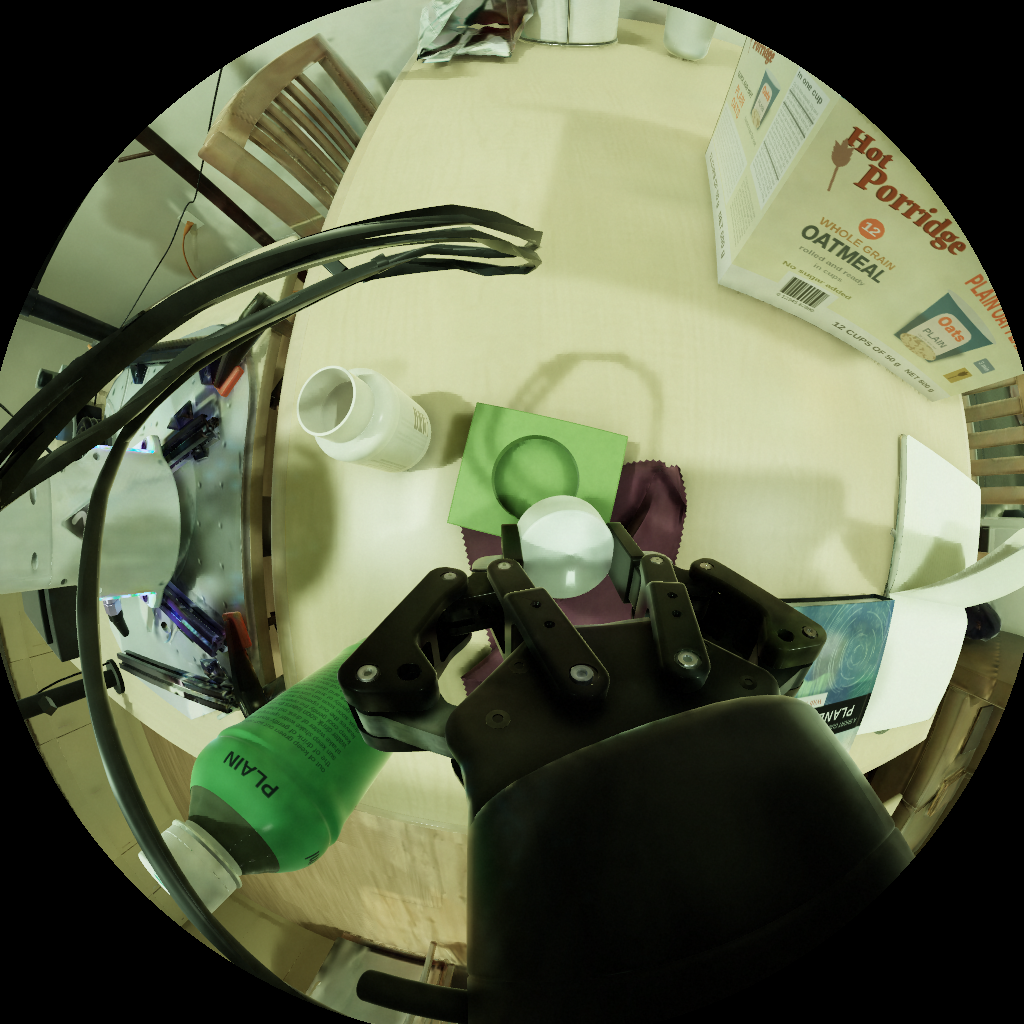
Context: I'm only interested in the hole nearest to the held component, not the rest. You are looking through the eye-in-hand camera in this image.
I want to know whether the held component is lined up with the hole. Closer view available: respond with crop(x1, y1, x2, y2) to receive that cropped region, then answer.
crop(380, 350, 740, 710)
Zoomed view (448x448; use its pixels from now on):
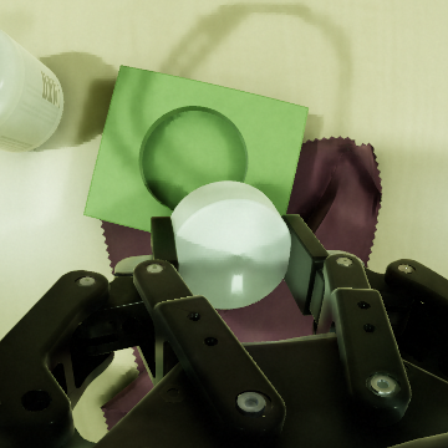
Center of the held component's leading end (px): [223, 235]
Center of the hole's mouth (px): [193, 159]
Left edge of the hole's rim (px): [138, 160]
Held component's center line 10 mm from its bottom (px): [228, 247]
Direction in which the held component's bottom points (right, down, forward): [-0.04, -0.37, 0.93]
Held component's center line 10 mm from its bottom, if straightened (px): [225, 237]
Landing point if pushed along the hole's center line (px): [221, 231]
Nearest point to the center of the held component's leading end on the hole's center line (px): [191, 154]

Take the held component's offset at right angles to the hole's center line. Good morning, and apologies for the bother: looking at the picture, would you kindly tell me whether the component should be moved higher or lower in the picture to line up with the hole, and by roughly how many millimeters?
Higher, by 31.2 mm

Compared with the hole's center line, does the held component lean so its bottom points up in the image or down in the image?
Up

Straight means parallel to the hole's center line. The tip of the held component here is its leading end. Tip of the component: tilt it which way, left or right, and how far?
7.3° to the right

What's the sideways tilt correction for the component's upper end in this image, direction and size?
Left, 7.3°
